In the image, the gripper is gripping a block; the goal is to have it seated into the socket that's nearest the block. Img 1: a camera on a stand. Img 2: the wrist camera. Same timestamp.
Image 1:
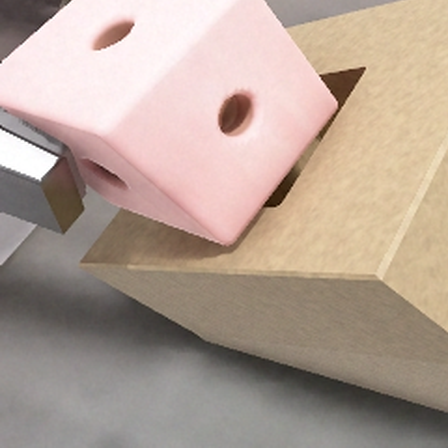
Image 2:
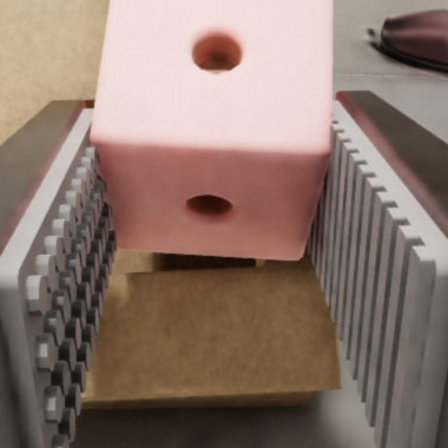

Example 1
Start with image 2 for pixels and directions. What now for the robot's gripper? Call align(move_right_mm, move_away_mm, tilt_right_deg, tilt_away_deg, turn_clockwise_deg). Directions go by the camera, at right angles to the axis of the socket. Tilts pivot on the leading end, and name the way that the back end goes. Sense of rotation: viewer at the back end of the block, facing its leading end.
align(-7.0, 0.5, 1, -16, -7)
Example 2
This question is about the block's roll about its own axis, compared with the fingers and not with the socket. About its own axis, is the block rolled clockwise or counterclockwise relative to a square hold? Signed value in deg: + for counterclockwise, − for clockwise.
-5
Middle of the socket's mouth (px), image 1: (272, 138)
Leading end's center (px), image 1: (228, 155)
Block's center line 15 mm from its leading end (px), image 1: (173, 98)
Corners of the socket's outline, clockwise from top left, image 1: (266, 84), (368, 65), (279, 207), (174, 210)
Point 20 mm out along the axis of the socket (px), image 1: (182, 62)
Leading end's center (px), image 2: (214, 177)
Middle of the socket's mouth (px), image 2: (172, 182)
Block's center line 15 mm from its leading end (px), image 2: (215, 120)
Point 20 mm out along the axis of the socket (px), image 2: (168, 142)
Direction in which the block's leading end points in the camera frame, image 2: [0.01, 0.36, 0.93]
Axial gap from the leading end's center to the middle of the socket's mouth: 4 mm
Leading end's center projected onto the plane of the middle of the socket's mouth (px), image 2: (213, 185)
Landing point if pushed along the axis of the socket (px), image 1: (247, 169)
